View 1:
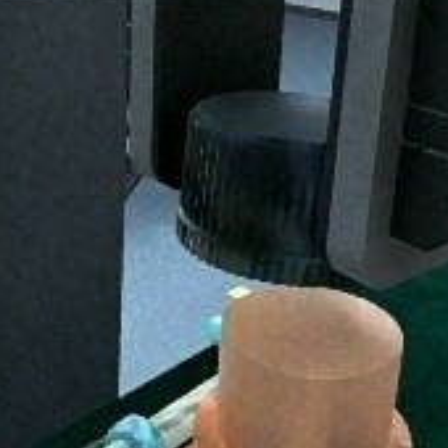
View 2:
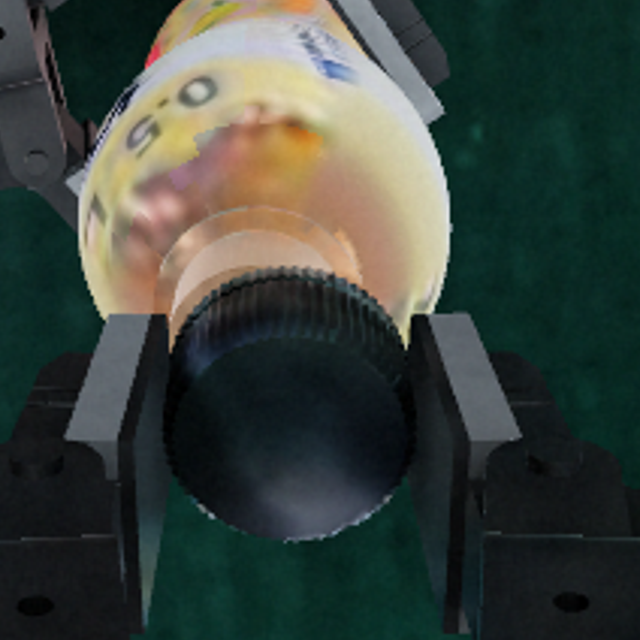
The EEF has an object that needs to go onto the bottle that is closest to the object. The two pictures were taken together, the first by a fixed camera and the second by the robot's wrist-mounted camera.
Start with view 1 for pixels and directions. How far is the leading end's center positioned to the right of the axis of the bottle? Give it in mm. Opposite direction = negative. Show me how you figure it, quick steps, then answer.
Leading end at (288, 238), bottle at (311, 327)
Gap along the axis ≈ 12.0 mm
Pushed straight on, it lands at (281, 319)
Its miss has a component of 31.1 px to the left
Scale that way ≈ 7.36 px/mm
Offset = 31.1 / 7.36 = 4.2 mm
Answer: -4.2
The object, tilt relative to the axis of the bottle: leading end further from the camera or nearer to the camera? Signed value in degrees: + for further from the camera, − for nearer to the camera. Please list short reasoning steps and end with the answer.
If it were straight, the object would be seen about 67° from end-on
It's seen about 68° from end-on
Its rear end leans 68 - 67 = 1° further from the camera, so its leading end points nearer to the camera
Answer: -1
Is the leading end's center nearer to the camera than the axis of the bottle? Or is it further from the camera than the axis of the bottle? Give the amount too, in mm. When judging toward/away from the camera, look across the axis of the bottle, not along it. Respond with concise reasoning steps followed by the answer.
View 1: leading end at (288, 238), bottle at (311, 327)
View 2: leading end at (288, 376), bottle at (258, 352)
Let g be the gap along the axis, d the offset away from view 1's camera, and s the offset to the right in view 1
s ≈ -4.2 mm
In view 1 it looks 11.1 mm out along the axis: 0.87 g + 0.49 d + 0.01 s = 11.1
In view 2 it looks 3.9 mm across the axis (right is positive): 0.7 d - 0.72 s = 3.9
Solving: g = 12.1 mm, d = 1.3 mm
Answer: 1.3 mm further
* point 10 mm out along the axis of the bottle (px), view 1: (318, 259)
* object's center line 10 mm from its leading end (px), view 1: (297, 166)
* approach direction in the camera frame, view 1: [-0.08, 0.96, 0.28]
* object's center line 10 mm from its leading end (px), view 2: (289, 413)
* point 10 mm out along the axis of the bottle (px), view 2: (257, 383)
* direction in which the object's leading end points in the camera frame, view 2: [-0.04, -0.22, 0.97]
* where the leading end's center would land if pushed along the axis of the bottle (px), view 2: (288, 339)
